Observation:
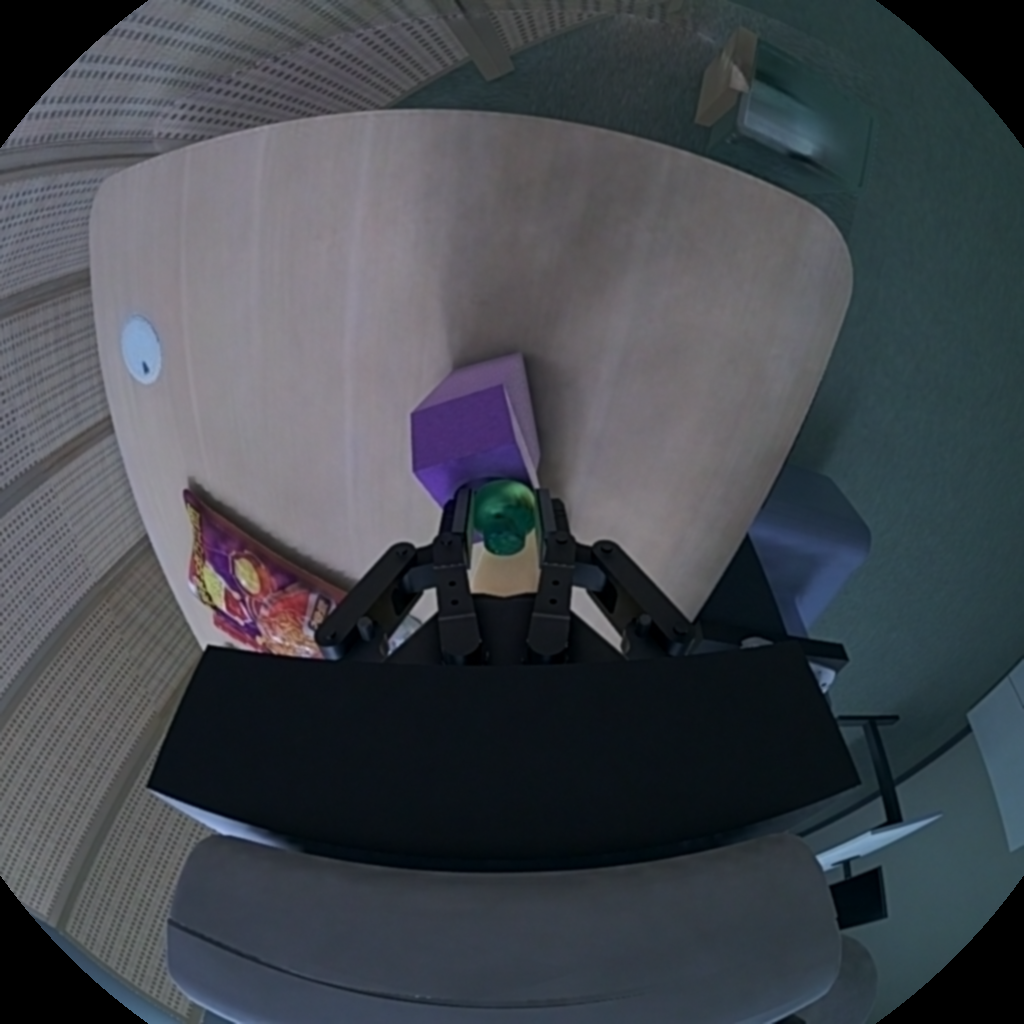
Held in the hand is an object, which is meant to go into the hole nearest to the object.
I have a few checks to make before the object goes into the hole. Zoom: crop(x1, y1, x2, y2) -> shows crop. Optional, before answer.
crop(400, 440, 580, 620)
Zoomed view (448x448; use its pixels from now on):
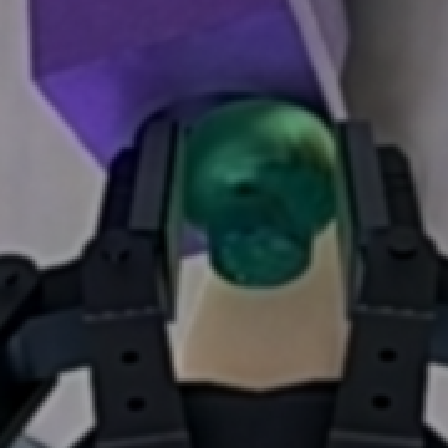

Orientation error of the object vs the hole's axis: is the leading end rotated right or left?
right

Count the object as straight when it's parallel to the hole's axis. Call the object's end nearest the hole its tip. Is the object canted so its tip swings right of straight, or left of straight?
Right

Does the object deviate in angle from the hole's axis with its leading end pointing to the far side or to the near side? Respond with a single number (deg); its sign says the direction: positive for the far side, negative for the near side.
11

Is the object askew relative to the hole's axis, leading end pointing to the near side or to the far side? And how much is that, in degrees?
far side, 11°

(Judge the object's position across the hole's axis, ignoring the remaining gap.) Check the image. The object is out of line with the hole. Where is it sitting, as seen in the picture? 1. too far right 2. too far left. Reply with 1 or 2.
1

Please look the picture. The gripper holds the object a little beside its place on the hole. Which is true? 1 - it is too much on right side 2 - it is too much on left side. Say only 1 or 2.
1
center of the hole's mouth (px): (212, 138)
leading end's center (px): (258, 150)
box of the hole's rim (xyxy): [132, 90, 292, 181]
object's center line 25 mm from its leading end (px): (260, 246)
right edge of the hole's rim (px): (292, 124)
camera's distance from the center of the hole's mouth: 22.7 cm
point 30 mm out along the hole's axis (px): (233, 265)
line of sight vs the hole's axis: 57°
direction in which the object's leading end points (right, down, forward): [-0.03, -0.76, 0.65]
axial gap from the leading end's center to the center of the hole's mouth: 4.4 mm
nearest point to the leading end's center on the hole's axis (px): (215, 156)
